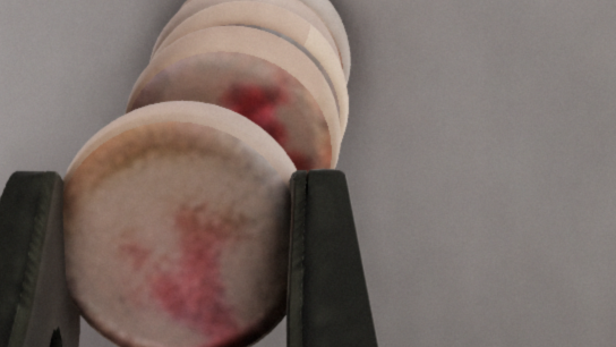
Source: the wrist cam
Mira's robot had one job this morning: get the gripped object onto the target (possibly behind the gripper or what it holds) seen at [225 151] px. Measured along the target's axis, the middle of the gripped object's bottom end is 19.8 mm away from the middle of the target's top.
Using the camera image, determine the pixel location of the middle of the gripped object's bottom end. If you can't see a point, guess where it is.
(186, 217)
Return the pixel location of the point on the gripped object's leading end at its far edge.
(153, 327)
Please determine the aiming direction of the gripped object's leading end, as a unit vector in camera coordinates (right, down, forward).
[0.17, -0.17, 0.97]
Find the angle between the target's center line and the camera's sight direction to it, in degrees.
25
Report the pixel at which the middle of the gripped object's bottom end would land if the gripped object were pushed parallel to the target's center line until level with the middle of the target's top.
(209, 143)
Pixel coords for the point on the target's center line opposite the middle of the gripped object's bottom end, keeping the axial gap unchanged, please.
(204, 226)
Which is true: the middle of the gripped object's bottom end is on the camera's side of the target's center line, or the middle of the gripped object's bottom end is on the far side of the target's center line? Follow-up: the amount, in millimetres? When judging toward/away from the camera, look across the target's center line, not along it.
0.4 mm to the camera's side
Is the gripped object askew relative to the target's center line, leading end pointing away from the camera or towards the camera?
away
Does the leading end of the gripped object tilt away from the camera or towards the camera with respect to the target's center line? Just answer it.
away
